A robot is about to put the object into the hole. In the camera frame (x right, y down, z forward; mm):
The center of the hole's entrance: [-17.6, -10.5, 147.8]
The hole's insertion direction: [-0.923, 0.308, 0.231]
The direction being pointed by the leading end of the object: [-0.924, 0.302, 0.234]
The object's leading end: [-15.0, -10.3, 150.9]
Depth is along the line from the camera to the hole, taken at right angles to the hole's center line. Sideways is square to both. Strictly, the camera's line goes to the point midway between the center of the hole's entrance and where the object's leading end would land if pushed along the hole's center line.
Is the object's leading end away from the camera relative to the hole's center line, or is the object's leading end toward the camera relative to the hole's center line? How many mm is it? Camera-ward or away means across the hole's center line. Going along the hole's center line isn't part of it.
away, 3.4 mm
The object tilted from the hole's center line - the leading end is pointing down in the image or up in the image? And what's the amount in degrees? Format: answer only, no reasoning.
up, 0.3 degrees
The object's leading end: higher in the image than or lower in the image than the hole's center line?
lower
